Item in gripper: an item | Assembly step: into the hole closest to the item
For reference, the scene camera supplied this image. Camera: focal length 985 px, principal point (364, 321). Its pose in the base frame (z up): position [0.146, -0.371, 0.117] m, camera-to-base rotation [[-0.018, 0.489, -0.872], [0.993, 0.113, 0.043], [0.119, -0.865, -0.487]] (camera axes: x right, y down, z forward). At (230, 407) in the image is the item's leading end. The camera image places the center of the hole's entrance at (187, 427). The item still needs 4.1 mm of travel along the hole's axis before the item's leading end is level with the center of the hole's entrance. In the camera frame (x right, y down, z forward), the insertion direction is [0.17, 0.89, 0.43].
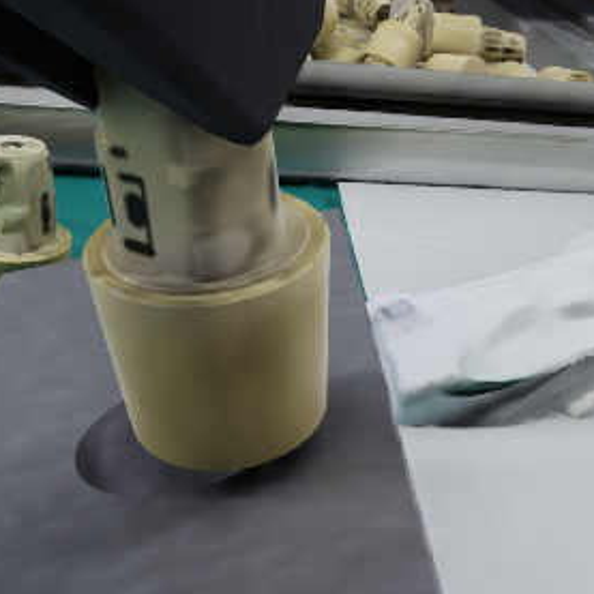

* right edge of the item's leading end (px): (325, 387)
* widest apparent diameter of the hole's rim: 230 px
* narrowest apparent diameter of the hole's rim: 112 px
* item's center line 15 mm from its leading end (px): (212, 280)
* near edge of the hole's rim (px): (201, 487)
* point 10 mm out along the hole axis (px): (163, 346)
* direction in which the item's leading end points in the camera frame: [0.03, 0.84, 0.55]
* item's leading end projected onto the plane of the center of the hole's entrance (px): (239, 440)
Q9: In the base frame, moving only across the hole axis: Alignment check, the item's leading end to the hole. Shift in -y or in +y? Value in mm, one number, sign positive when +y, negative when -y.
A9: -6.0
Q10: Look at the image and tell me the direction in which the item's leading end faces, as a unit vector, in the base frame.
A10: [-0.07, 0.15, -0.99]
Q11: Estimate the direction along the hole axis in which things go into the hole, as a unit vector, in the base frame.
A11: [0.06, 0.28, -0.96]
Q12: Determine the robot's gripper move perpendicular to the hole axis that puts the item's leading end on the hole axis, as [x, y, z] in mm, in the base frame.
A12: [-4.1, -6.0, -2.0]
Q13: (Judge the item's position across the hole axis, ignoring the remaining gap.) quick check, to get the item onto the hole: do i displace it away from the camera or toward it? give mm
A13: away from the camera, 5.8 mm
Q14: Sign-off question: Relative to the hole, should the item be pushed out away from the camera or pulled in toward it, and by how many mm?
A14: Out away from the camera, 5.8 mm
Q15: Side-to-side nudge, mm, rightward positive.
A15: -4.8 mm
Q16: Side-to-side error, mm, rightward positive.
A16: 4.8 mm
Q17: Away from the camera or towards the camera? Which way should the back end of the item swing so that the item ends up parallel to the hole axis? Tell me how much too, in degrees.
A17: 9.4 deg away
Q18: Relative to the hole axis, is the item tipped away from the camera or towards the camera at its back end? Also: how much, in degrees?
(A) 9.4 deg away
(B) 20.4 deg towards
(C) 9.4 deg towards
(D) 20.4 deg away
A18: C
